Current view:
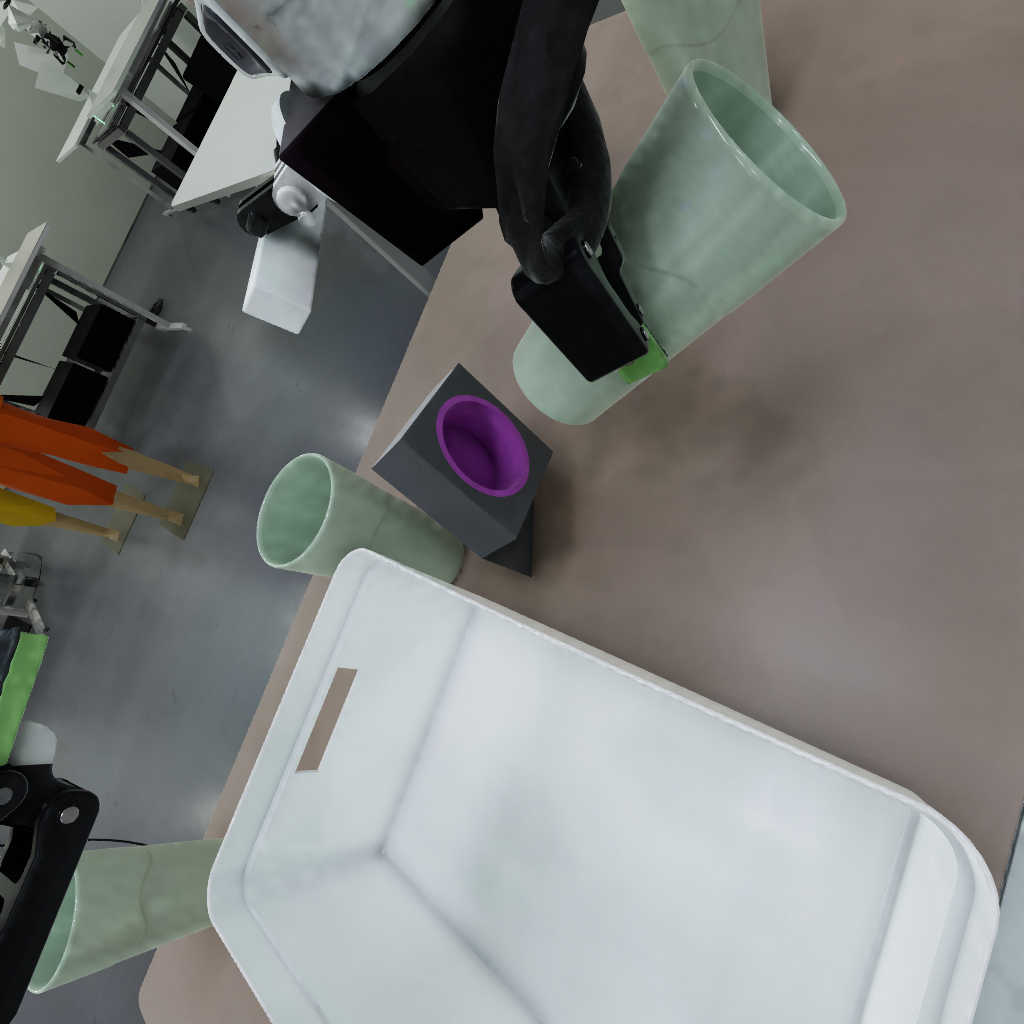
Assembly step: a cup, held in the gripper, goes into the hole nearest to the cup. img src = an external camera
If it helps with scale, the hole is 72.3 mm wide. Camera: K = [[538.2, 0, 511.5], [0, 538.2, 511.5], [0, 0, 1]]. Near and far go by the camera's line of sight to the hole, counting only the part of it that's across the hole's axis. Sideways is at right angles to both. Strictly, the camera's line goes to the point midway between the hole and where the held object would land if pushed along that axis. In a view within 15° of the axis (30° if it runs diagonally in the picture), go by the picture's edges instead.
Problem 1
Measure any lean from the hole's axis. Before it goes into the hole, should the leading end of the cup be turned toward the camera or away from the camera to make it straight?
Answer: toward
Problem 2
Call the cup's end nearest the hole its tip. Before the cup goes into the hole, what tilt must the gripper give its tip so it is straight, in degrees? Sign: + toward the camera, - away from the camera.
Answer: +7°
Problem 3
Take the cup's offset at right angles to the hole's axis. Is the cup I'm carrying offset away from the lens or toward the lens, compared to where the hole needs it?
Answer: It's offset away from the lens.
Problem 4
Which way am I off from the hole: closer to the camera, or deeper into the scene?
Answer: Deeper into the scene.
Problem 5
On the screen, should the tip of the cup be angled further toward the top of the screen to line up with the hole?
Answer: Yes
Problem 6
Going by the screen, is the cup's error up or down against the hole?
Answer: The error is up on the screen.
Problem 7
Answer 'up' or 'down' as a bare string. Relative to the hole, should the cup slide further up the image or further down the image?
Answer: down
